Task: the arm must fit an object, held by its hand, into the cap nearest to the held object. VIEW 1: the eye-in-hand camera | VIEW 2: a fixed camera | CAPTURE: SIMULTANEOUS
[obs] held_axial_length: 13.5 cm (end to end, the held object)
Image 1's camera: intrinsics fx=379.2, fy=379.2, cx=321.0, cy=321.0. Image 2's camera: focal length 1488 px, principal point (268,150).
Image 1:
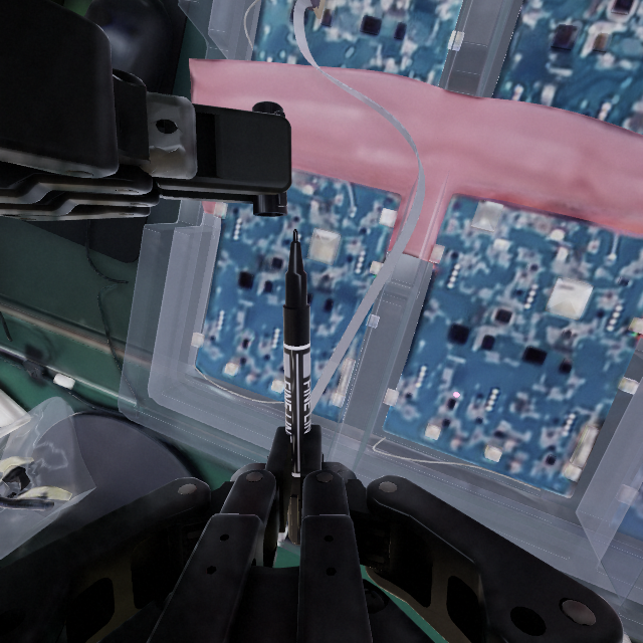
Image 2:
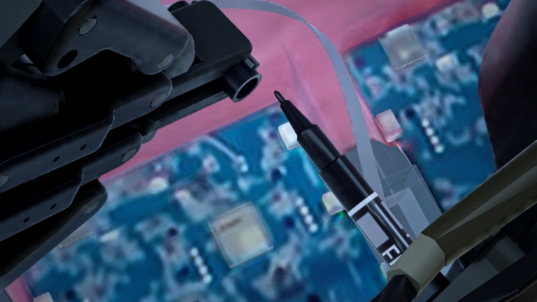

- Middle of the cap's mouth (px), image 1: (270,214)
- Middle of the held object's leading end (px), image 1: (295,228)
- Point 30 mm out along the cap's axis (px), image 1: (271,307)
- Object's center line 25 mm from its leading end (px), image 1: (296,301)
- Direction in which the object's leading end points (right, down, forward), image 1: [0.01, -0.94, -0.33]
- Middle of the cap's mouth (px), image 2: (247,88)
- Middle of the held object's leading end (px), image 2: (274,90)
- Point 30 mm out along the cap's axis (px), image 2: (318,163)
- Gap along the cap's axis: 0.004 m
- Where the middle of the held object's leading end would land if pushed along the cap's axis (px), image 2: (265,80)
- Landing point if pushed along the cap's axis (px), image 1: (295,215)
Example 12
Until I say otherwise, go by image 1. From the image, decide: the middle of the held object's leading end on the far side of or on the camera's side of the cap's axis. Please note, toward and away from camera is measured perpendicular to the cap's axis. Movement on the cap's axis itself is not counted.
Far side
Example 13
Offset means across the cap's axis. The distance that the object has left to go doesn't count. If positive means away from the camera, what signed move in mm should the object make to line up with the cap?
-2 mm
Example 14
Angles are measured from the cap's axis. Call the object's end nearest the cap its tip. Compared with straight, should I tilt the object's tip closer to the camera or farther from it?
Farther from the camera.
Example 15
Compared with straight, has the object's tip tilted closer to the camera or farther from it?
Closer to the camera.
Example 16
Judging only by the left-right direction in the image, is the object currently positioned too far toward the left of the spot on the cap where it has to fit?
No
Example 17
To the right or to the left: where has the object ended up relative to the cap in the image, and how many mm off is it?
To the right, 8 mm
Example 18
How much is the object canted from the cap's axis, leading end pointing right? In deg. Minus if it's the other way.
-1
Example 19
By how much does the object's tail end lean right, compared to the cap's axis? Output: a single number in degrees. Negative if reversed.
1
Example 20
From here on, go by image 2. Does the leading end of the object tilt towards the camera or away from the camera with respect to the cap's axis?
Towards
